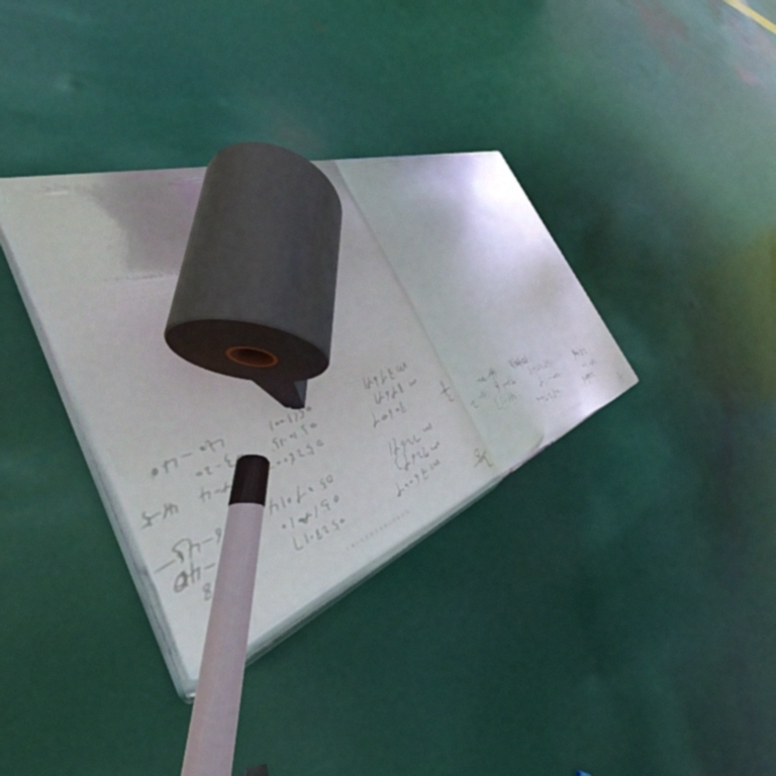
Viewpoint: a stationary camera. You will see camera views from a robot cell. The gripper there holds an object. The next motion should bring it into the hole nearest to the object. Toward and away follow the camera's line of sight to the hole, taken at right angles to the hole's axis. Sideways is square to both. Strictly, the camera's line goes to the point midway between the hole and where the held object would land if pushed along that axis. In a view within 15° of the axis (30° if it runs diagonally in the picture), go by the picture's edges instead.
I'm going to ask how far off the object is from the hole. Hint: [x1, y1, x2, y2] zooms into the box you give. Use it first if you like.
[140, 300, 490, 650]
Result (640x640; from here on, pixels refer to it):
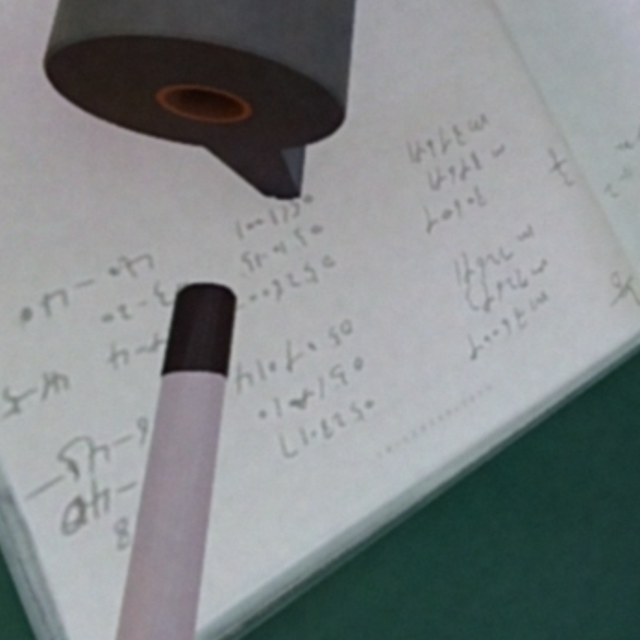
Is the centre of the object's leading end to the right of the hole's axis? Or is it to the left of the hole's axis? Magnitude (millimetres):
Right, 4 mm
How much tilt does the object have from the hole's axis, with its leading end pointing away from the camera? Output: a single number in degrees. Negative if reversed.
12.8
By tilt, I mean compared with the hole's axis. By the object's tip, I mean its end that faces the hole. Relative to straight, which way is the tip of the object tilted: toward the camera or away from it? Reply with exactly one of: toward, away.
away
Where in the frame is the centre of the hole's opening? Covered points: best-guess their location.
[204, 104]
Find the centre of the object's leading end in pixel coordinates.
[207, 290]
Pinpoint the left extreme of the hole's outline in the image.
[163, 97]
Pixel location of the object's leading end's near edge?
[210, 280]
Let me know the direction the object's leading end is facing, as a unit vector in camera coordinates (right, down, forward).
[-0.05, -0.86, 0.51]
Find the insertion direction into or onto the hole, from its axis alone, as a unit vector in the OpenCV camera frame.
[0.02, -0.95, 0.32]
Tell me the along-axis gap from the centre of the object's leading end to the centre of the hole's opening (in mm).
28 mm
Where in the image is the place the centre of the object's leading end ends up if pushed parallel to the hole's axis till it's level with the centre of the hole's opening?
[234, 108]
